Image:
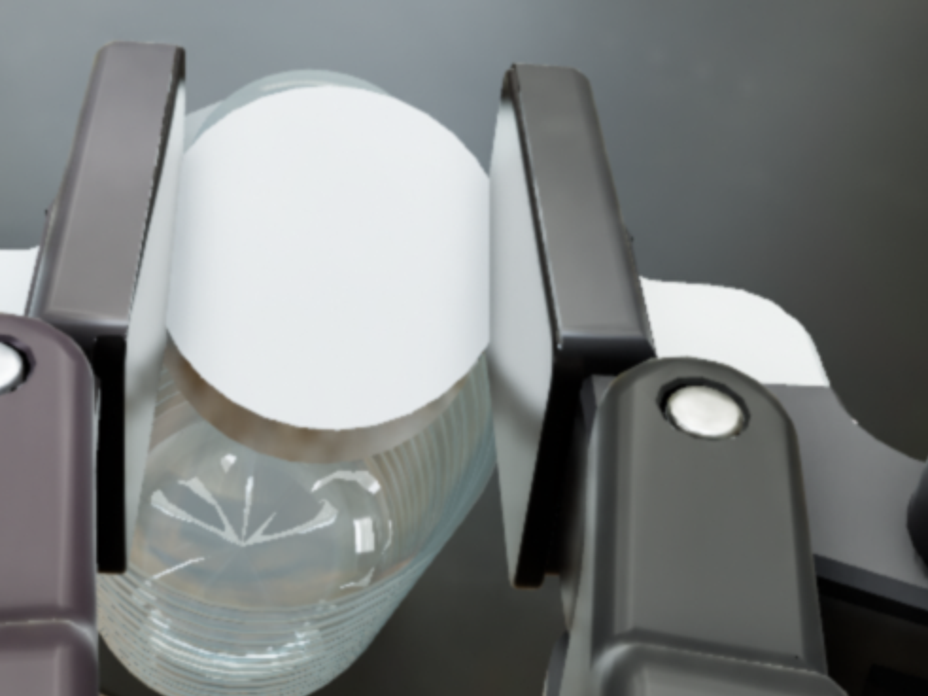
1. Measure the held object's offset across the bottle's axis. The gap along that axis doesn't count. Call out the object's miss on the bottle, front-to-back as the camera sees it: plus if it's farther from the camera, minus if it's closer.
-13.3 mm

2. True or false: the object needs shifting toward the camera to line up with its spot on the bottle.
False

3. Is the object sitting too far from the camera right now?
No

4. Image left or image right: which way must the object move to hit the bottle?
Image left
